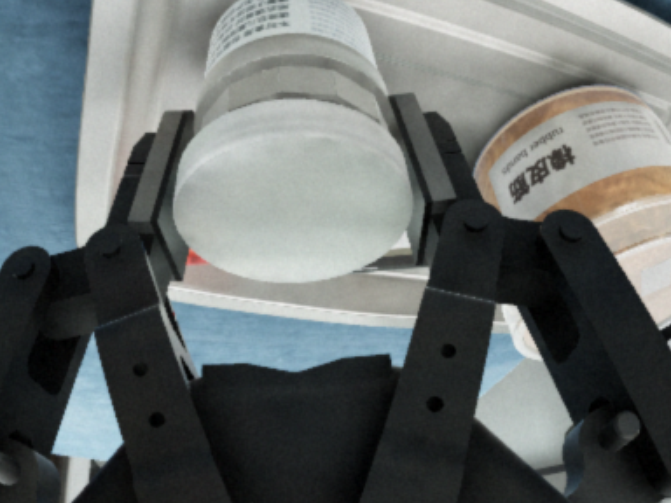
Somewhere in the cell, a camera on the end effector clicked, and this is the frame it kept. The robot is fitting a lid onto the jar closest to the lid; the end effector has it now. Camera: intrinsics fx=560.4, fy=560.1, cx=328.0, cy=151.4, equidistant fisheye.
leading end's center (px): [292, 185]
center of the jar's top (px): [295, 167]
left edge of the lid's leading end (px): [179, 189]
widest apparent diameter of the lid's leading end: 228 px
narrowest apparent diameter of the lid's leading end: 151 px
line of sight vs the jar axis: 47 deg
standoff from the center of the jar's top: 5.4 mm
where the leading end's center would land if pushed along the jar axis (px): [291, 167]
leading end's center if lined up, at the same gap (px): [296, 184]
